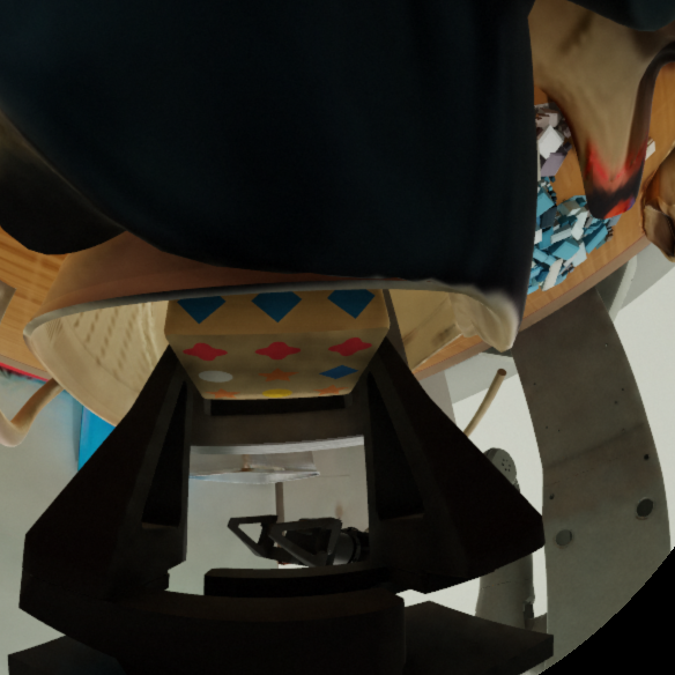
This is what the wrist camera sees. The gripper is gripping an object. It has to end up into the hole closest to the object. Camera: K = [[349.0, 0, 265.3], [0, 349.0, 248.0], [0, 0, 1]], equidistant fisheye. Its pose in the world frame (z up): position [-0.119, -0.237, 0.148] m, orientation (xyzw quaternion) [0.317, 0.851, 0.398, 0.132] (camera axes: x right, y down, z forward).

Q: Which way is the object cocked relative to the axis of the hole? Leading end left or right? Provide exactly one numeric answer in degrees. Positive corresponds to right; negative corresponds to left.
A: 0

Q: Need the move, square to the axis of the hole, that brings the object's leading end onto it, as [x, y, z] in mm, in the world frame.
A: [0.0, 0.0, 3.1]

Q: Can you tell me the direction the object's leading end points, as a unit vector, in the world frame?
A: [0.63, 0.78, 0.00]

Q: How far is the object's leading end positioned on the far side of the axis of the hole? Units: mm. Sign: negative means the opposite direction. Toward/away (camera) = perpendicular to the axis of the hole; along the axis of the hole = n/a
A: 3.1

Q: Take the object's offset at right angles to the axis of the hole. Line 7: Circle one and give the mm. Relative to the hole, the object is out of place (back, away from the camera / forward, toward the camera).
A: Back, away from the camera, 3.1 mm

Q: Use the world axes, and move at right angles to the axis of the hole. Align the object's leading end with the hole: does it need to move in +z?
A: Yes

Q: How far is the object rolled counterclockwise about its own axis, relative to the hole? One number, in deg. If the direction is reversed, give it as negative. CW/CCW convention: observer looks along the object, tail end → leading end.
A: -1

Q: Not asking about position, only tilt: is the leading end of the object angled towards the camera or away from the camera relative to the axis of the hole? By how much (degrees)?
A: 0°

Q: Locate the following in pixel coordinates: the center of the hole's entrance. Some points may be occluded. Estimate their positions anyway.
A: (274, 346)

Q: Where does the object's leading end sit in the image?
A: (274, 334)

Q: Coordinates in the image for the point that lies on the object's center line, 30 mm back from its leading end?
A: (274, 294)

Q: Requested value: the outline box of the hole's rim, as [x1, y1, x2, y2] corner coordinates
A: [203, 285, 353, 415]

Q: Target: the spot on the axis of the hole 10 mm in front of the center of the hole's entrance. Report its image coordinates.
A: (274, 336)

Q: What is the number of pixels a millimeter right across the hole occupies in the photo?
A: 2.4

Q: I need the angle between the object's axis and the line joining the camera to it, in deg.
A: 26°

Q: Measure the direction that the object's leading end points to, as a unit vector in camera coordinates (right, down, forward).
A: [0.02, 0.65, 0.76]

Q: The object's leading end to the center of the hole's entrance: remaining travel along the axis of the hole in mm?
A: 5.3 mm

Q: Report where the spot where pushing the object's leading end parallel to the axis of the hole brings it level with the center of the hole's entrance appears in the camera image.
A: (274, 339)

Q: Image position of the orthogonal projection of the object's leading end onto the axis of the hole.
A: (274, 341)
